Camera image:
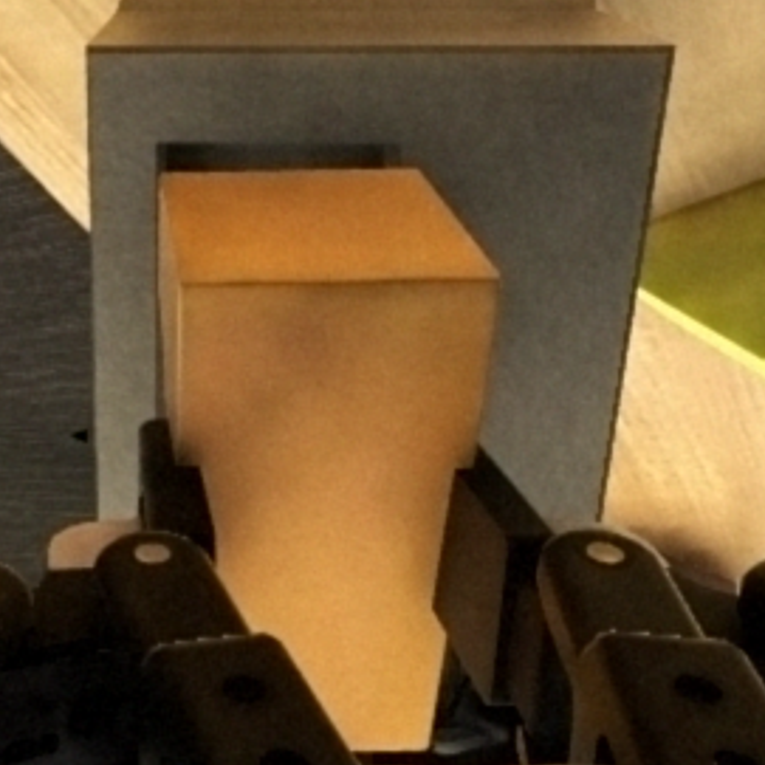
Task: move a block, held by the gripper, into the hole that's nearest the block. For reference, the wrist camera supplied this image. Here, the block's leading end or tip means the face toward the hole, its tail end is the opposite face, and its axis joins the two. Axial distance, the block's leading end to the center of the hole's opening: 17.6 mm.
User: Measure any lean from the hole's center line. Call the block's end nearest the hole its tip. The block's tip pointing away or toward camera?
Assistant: toward
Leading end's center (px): (272, 393)
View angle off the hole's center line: 23°
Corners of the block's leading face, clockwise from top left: (157, 170), (416, 165), (368, 578), (152, 582)
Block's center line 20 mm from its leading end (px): (293, 464)
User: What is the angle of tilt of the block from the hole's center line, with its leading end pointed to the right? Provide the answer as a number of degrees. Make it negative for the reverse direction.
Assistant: -7
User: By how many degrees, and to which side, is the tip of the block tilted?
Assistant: 7° to the left
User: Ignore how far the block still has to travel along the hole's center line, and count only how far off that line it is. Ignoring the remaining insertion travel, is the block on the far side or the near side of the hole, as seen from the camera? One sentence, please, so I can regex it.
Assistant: It is on the near side.
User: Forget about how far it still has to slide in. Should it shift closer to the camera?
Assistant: No
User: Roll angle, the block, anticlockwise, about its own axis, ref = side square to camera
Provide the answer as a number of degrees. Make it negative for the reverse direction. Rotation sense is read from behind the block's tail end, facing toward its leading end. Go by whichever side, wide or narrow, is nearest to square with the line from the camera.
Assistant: -17
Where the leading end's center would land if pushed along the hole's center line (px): (271, 350)
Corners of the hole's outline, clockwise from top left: (154, 141), (402, 143), (370, 561), (155, 550)
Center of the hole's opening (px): (268, 363)
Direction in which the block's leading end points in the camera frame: [-0.02, -0.45, 0.89]
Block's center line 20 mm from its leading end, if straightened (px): (274, 452)
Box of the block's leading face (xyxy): [152, 165, 416, 582]
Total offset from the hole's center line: 2 mm
